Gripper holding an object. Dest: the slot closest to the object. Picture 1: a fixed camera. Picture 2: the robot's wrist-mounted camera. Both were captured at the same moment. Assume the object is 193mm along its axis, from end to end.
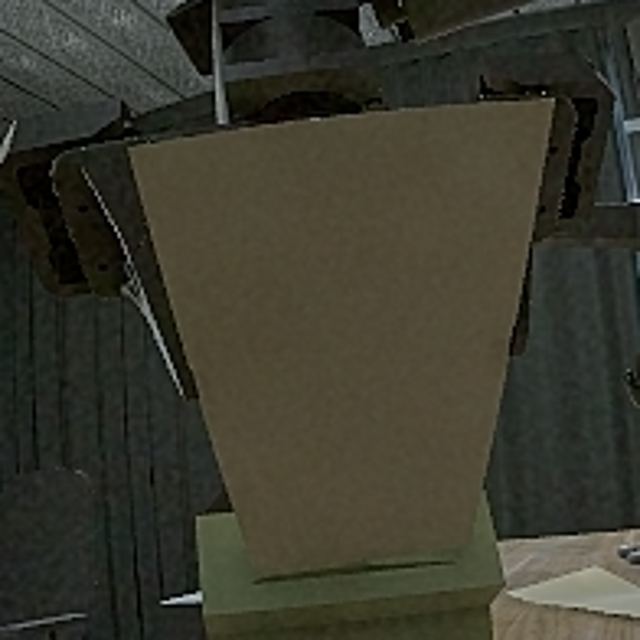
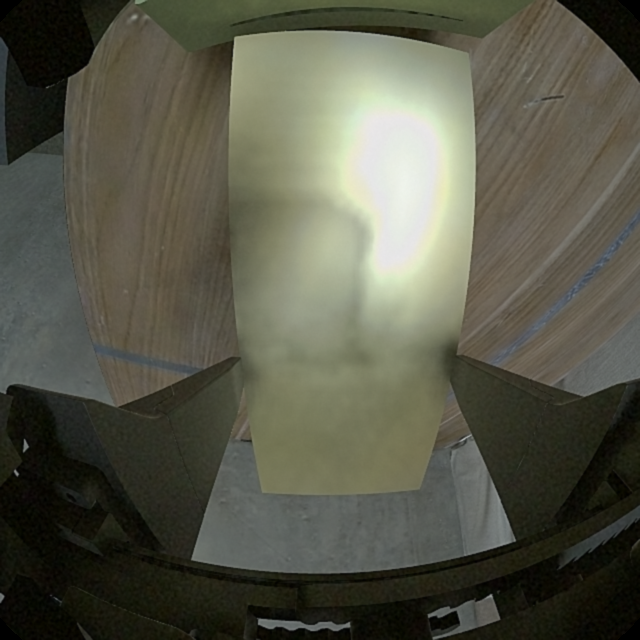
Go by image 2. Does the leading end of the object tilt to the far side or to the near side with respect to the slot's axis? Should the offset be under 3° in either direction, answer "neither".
far side

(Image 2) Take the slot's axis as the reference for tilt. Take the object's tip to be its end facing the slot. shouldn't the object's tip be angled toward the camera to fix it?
yes

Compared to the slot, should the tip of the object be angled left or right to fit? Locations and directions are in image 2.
Left.

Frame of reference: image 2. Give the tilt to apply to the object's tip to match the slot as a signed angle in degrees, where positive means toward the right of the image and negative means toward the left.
-6°

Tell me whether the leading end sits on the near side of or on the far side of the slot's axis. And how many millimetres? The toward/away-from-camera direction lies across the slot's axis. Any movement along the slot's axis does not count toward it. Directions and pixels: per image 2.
0.7 mm to the far side
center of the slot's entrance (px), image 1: [360, 569]
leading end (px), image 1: [363, 561]
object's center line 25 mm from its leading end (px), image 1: [362, 531]
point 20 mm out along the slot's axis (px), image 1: [366, 549]
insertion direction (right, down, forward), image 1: [-0.11, 0.47, 0.87]
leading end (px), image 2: [356, 32]
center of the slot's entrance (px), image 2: [352, 9]
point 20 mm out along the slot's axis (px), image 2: [360, 54]
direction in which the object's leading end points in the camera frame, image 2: [0.00, -0.94, -0.35]
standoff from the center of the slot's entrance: 10.3 mm
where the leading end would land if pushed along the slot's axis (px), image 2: [352, 10]
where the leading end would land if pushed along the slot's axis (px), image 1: [360, 571]
